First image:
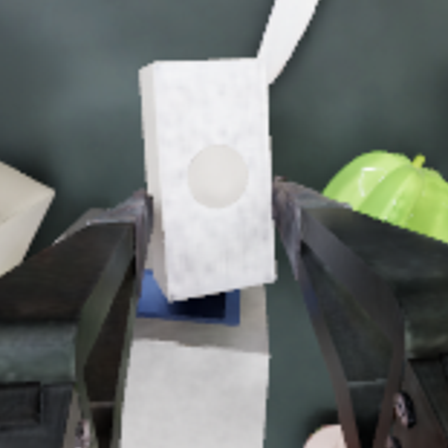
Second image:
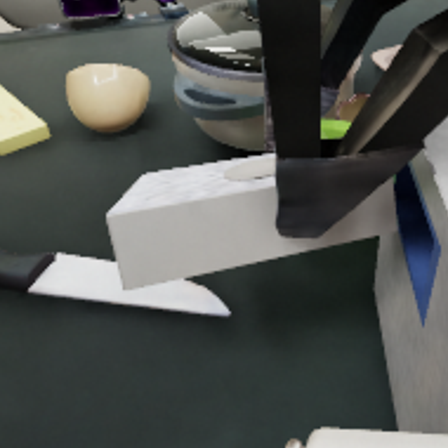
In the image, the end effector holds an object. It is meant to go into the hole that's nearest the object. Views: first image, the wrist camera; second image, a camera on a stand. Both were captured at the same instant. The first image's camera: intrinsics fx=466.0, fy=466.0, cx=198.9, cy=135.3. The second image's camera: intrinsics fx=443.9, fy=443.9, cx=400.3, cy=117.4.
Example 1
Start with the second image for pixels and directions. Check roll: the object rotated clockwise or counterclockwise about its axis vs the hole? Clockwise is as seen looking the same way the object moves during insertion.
Counterclockwise
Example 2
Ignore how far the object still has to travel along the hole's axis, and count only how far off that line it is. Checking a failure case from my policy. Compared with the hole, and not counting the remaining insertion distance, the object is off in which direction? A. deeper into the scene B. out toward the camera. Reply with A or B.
A
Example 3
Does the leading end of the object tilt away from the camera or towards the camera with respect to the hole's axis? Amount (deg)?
Away, 1 degree
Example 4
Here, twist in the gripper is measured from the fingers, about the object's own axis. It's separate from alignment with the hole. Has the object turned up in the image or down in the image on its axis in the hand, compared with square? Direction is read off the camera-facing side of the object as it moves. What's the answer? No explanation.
Up
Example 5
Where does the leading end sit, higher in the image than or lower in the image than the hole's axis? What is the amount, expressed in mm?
Higher, 12 mm
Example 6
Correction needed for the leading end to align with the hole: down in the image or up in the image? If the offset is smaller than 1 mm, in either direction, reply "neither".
Down
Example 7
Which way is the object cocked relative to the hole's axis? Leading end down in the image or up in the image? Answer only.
Up
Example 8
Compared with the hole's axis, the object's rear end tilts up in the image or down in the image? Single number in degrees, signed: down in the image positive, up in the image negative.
+7
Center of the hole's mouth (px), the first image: (163, 292)
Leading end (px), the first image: (213, 280)
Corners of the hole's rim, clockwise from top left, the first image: (113, 270), (227, 280), (224, 319), (90, 307)
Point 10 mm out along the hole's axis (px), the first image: (164, 265)
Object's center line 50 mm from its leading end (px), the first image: (204, 130)
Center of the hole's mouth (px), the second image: (409, 216)
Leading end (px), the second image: (380, 180)
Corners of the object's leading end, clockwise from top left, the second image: (365, 138), (392, 164), (399, 231), (371, 191)
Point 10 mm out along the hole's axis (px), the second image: (376, 219)
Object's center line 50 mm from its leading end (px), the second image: (215, 210)
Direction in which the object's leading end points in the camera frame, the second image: [0.95, -0.14, 0.27]
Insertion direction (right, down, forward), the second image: [0.98, -0.02, 0.22]
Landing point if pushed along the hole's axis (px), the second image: (399, 179)
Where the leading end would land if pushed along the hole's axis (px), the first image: (212, 297)
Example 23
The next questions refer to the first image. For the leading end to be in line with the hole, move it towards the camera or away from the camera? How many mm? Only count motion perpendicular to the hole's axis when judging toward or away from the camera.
Away, 2 mm
